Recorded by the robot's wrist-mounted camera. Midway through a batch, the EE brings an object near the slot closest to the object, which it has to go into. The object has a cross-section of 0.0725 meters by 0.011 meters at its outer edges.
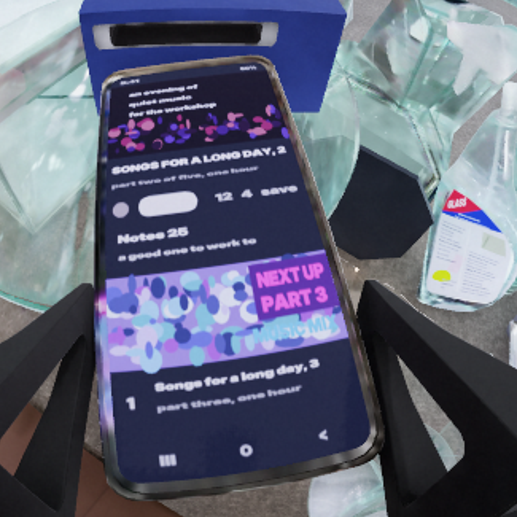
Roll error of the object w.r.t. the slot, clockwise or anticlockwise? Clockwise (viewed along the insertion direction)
anticlockwise
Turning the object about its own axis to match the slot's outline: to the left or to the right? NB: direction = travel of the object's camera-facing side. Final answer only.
right
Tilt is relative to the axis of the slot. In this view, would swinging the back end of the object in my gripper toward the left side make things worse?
No
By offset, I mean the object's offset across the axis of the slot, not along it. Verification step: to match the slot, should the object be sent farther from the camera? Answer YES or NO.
NO
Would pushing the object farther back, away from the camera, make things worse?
Yes
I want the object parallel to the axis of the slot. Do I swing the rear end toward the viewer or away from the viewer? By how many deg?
toward, 2 degrees
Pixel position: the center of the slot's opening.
[185, 33]
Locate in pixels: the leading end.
[187, 70]
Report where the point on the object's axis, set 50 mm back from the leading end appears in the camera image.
[199, 159]
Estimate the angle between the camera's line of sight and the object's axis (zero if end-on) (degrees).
39 degrees
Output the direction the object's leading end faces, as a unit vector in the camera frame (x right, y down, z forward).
[-0.15, -0.81, 0.56]
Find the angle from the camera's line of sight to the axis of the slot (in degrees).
31 degrees
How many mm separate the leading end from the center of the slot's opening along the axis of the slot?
26.7 mm
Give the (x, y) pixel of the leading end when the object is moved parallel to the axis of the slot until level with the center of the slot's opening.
[186, 38]
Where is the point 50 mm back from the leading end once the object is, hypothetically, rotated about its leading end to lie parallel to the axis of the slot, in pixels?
[191, 156]
